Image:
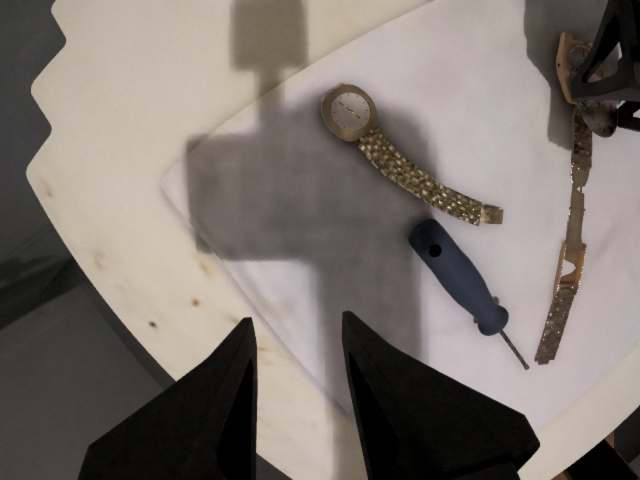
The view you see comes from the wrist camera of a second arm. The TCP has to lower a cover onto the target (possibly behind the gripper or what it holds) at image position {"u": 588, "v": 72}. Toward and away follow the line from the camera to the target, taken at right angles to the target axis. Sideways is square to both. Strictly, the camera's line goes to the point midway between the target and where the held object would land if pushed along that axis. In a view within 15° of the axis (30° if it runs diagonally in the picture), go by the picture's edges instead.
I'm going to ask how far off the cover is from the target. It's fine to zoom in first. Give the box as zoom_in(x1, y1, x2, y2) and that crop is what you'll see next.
zoom_in(430, 10, 640, 220)
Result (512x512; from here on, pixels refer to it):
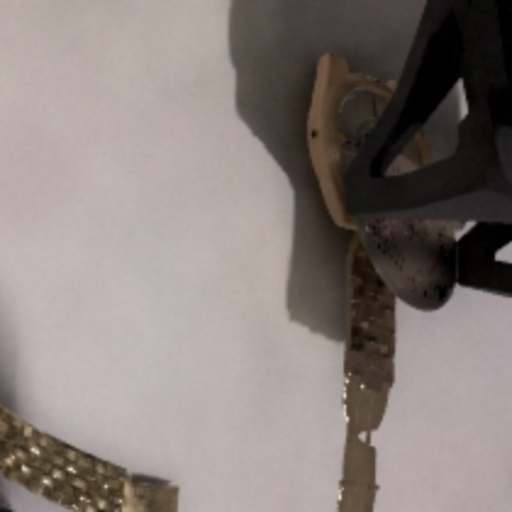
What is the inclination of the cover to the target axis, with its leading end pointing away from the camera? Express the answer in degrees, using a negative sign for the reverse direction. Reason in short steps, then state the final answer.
Leading end at [406, 228]
10 mm back along its center line: [428, 220]
If it were straight, that would be at [428, 224]
The difference has a component of 1.9 px farther from the camera
At about 1.88 px/mm, that's 1.9 / 1.88 = 1.0 mm
Its back end leans asin(1.0 / 10) = 6° that way, so its leading end points closer to the camera
Answer: -6
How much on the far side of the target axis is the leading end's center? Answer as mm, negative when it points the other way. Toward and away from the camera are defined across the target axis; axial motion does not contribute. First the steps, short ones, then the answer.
Leading end at [406, 228], target at [387, 152]
Gap along the axis ≈ 9.9 mm
Pushed straight on, it lands at [385, 232]
Its miss has a component of 25.4 px closer to the camera
Scale that way ≈ 1.85 px/mm
Offset = 25.4 / 1.85 = 13.7 mm
Answer: -13.7
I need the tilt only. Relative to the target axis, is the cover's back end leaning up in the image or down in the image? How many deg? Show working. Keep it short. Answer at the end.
Leading end at [406, 228]
10 mm back along its center line: [428, 220]
If it were straight, that would be at [428, 224]
The difference has a component of 4.4 px up in the image
At about 3.39 px/mm, that's 4.4 / 3.39 = 1.3 mm
Its back end leans asin(1.3 / 10) = 7° that way, so its leading end points down in the image
Answer: 7 degrees up
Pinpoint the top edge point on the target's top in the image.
[359, 77]
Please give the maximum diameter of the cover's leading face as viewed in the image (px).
173
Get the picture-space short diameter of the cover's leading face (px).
87
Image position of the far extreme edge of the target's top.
[430, 144]
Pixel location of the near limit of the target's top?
[339, 162]
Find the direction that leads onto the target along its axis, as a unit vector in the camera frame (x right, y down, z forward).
[0.00, -0.21, 0.98]
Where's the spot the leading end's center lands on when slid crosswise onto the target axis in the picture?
[407, 146]
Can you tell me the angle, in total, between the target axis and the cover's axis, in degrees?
9
